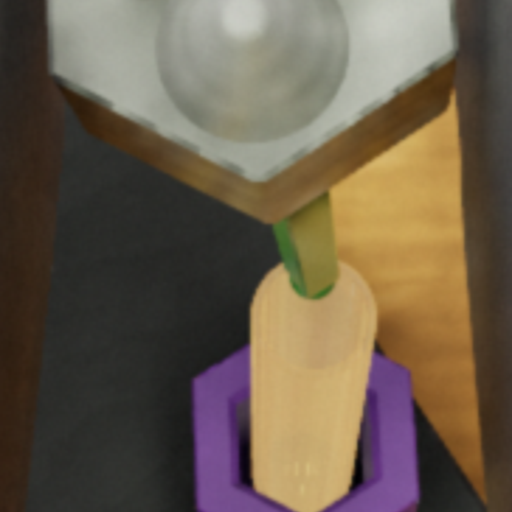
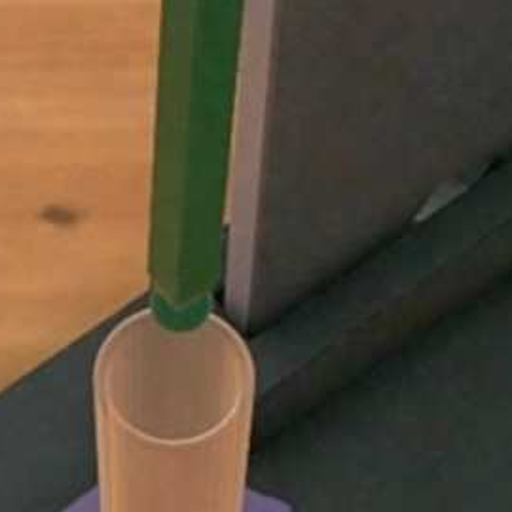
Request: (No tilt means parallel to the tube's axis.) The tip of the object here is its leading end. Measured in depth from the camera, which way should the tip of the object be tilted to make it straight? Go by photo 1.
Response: Toward the camera
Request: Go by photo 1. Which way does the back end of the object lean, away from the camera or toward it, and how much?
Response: Toward the camera, 10 degrees.
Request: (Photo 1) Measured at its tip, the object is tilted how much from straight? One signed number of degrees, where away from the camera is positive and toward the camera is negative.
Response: +10°
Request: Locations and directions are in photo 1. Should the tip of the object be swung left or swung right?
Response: It should be swung left.
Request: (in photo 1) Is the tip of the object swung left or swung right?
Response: It's swung right.
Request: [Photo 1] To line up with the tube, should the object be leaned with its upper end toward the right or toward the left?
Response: Its upper end should be leaned toward the right.
